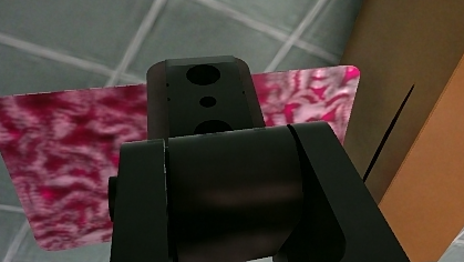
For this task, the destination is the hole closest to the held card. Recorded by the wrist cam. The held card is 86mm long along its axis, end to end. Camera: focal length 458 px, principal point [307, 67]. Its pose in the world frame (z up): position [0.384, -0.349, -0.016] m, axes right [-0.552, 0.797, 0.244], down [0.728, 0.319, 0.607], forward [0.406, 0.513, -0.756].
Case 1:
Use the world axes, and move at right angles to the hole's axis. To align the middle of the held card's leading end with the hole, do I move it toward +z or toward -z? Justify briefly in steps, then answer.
Move toward the bottom of the picture ≈ 3.3 mm, along [0.66, 0.22, 0.72]
Move further from the camera ≈ 6.6 mm, along [0.68, 0.23, -0.69]
z: 3.3 × 0.72 + 6.6 × -0.69 = -2.2 mm
So: -z

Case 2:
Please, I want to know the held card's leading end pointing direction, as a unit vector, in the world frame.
[-0.46, 0.89, -0.05]

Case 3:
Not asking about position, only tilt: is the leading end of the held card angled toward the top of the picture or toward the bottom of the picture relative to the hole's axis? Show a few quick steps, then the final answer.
Leading end at [344, 139]
50 mm back along its center line: [170, 164]
If it were straight, that would be at [171, 136]
The difference has a component of 28.6 px toward the bottom of the picture
At about 3.87 px/mm, that's 28.6 / 3.87 = 7.4 mm
Its back end leans asin(7.4 / 50) = 9° that way, so its leading end points toward the top of the picture
So: up

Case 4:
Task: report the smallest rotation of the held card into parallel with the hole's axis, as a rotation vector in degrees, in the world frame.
[3, 1, -9]

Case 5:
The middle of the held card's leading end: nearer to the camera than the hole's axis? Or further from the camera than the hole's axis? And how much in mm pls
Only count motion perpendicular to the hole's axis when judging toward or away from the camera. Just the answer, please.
nearer, 6.6 mm

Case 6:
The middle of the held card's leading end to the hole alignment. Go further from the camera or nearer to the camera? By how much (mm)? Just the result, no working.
further, 6.6 mm

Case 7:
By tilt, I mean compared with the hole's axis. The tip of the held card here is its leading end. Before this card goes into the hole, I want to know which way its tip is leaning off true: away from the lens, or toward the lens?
Toward the lens

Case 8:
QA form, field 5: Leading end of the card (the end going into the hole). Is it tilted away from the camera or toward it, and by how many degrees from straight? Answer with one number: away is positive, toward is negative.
-5°

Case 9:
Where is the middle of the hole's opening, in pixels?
[378, 151]

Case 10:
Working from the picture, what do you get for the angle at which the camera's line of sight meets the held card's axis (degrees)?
69 deg

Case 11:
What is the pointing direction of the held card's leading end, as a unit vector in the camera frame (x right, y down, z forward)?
[0.95, -0.08, 0.30]

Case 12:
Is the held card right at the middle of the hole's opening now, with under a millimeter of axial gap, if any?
no

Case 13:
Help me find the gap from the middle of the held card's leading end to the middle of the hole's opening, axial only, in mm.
15.5 mm

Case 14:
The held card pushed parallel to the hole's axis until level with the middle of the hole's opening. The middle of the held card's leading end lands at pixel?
[389, 140]
